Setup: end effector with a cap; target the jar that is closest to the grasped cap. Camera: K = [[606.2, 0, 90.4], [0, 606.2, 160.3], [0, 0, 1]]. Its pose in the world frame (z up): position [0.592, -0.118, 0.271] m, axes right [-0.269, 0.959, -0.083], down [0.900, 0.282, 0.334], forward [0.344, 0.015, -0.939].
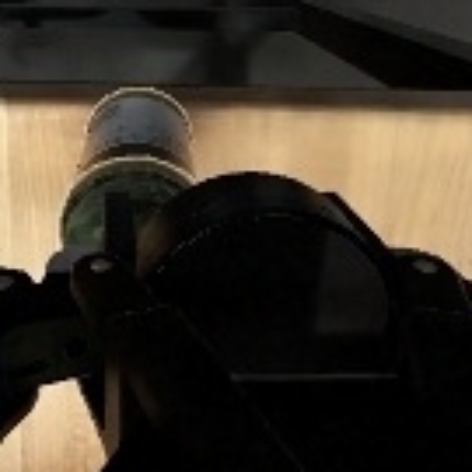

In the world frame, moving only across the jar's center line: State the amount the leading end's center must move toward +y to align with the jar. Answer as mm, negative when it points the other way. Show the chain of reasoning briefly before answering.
Move to the right ≈ -26.1 mm, along [-0.41, 0.91, 0.00]
Move further from the camera ≈ 11.6 mm, along [0.91, 0.41, 0.00]
y: -26.1 × 0.91 + 11.6 × 0.41 = -19.0 mm
=> -19.0
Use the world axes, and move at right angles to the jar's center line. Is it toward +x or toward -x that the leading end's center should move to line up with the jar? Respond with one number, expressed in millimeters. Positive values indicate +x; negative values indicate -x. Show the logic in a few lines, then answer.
Move to the right ≈ -26.1 mm, along [-0.41, 0.91, 0.00]
Move further from the camera ≈ 11.6 mm, along [0.91, 0.41, 0.00]
x: -26.1 × -0.41 + 11.6 × 0.91 = 21.3 mm
=> 21.3
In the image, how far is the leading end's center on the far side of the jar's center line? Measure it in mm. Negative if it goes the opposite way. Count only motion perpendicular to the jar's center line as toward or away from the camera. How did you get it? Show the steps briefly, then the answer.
Leading end at [242, 276], jar at [133, 267]
Gap along the axis ≈ 29.1 mm
Pushed straight on, it lands at [225, 220]
Its miss has a component of 38.2 px nearer to the camera
Scale that way ≈ 3.3 px/mm
Offset = 38.2 / 3.3 = 11.6 mm
=> -11.6
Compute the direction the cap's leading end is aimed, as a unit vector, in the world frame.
[0.02, -0.05, -1.00]
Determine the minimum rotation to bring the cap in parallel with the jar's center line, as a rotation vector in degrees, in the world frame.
[3, 1, 0]
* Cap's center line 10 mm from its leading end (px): [252, 301]
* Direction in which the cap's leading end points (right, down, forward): [0.03, -0.33, 0.94]
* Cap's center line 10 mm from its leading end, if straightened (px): [249, 301]
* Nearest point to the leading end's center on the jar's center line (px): [131, 330]
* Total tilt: 3°
